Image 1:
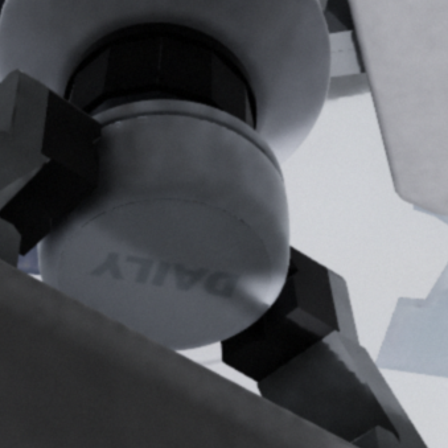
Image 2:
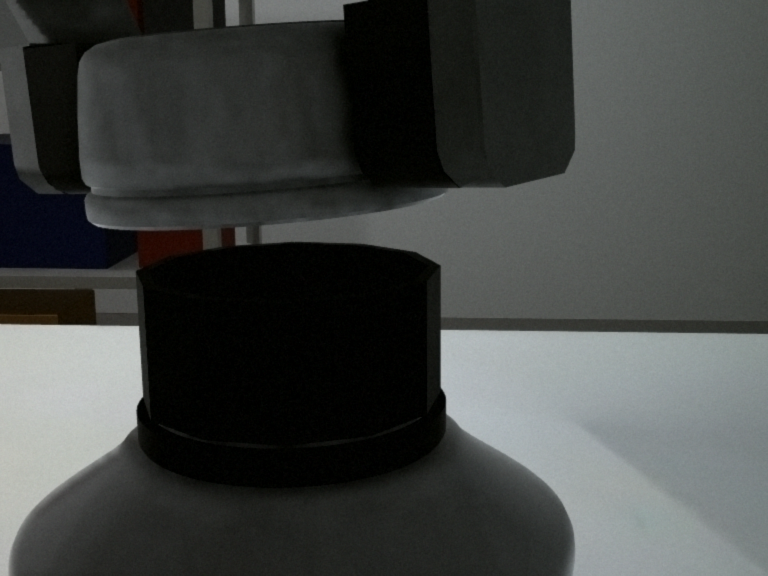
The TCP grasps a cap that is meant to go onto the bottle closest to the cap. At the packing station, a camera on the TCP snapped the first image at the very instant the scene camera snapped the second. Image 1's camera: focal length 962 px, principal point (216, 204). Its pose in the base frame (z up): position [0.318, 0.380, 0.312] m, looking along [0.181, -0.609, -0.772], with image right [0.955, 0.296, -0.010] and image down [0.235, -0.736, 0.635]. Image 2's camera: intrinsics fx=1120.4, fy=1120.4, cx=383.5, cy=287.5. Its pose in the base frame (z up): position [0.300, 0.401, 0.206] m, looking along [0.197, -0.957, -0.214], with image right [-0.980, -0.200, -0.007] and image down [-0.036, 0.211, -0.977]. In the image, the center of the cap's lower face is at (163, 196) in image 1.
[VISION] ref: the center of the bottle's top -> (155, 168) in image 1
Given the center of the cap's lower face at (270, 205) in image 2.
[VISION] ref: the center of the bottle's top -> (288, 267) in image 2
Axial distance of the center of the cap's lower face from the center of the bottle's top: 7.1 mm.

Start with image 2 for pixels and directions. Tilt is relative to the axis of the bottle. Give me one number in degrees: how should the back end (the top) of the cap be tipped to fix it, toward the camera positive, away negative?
+3°

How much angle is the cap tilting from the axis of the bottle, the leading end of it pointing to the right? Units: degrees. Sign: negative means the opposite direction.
4

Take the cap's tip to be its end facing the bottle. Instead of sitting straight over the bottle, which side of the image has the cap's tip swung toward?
Right

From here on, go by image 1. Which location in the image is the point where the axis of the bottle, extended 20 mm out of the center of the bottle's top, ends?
(147, 246)

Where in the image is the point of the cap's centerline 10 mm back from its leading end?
(164, 238)

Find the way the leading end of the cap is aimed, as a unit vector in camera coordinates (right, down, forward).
[-0.05, -0.67, 0.74]

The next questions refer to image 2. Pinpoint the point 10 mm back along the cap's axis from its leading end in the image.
(262, 115)

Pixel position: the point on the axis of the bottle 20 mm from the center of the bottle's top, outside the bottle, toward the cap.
(284, 89)

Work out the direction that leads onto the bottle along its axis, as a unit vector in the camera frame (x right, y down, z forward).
[0.01, 0.98, 0.21]

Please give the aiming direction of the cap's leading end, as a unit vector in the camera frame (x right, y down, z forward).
[0.07, 0.98, 0.17]

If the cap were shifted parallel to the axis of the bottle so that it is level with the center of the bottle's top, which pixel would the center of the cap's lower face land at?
(272, 267)

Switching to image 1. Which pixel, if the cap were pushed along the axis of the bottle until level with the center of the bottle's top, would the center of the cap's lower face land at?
(165, 170)
